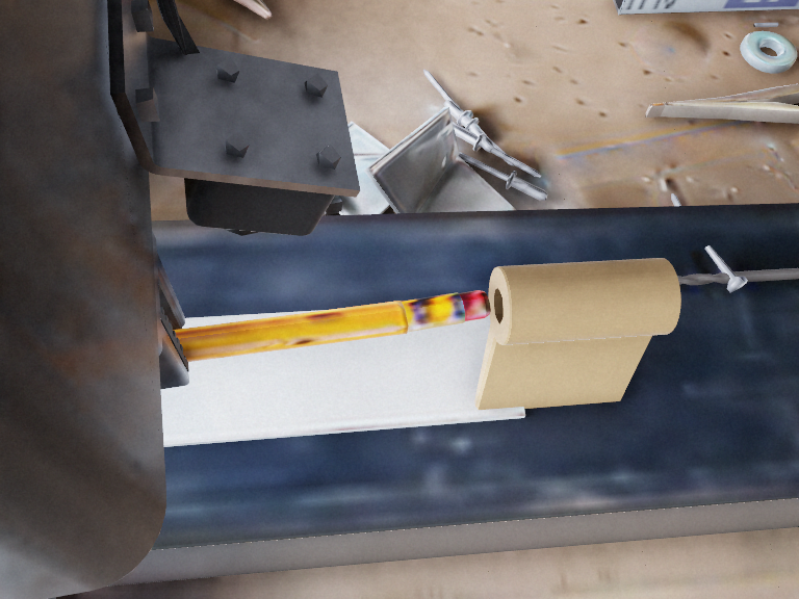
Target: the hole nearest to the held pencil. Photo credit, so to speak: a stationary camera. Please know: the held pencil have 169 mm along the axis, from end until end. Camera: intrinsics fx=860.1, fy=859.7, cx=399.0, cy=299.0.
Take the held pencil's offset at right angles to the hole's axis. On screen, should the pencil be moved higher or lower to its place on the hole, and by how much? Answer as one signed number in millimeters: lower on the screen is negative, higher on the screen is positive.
-1 mm
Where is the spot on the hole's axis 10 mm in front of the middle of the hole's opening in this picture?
(461, 308)
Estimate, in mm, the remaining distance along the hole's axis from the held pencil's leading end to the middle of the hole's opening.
3 mm
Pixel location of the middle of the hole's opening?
(498, 305)
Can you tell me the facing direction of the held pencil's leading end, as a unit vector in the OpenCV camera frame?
[0.98, -0.14, 0.15]
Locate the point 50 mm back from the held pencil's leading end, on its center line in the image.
(299, 330)
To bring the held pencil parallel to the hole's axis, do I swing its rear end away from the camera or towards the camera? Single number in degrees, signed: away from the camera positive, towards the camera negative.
0
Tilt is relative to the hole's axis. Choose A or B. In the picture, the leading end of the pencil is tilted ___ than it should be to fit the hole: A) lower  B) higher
B
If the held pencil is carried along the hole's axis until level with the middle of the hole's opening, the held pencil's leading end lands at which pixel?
(497, 303)
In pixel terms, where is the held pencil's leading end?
(487, 303)
